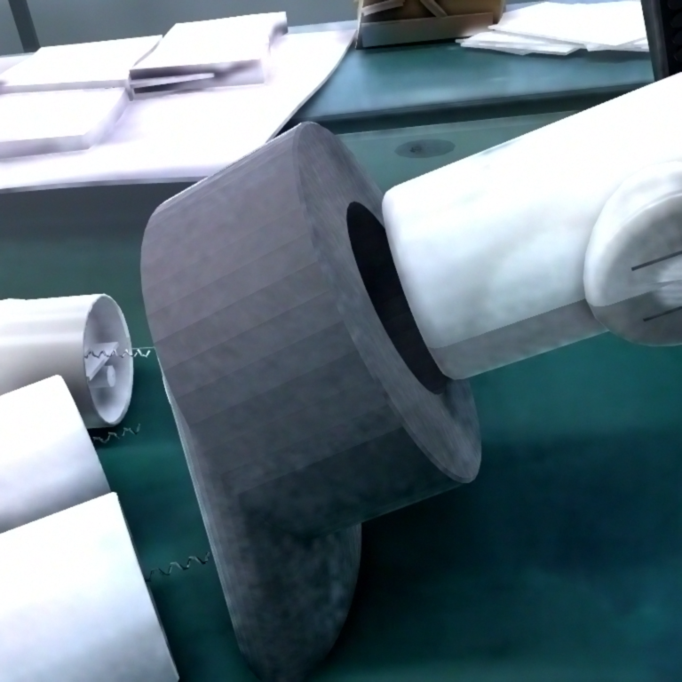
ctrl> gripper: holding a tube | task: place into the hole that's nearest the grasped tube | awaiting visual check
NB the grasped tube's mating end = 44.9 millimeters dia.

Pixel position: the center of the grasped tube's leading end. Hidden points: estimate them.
(414, 288)

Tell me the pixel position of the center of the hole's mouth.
(399, 297)

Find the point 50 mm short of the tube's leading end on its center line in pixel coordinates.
(640, 206)

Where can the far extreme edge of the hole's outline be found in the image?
(418, 288)

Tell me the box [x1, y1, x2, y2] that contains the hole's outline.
[346, 202, 446, 394]

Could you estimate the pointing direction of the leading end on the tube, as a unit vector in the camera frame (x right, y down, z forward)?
[-0.92, 0.33, 0.23]

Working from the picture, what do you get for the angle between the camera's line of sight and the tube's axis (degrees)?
83°

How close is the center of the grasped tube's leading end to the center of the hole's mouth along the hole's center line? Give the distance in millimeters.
3 mm

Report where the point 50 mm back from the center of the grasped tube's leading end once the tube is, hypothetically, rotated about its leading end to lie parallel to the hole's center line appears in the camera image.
(634, 184)

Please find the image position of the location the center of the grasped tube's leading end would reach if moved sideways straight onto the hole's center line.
(410, 292)

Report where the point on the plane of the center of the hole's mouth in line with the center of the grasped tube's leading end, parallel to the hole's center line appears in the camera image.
(404, 293)

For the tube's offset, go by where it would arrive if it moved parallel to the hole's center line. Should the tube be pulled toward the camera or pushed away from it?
pulled

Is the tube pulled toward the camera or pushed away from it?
pushed

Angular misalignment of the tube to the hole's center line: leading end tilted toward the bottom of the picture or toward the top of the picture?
up

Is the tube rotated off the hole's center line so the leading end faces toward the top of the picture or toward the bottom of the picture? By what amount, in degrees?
up, 5°

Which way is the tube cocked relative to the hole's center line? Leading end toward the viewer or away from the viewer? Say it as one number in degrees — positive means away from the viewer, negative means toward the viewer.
-5

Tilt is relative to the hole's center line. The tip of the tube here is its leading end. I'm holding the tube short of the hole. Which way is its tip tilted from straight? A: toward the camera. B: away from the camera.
A

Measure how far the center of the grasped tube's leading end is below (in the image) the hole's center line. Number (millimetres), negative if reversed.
0
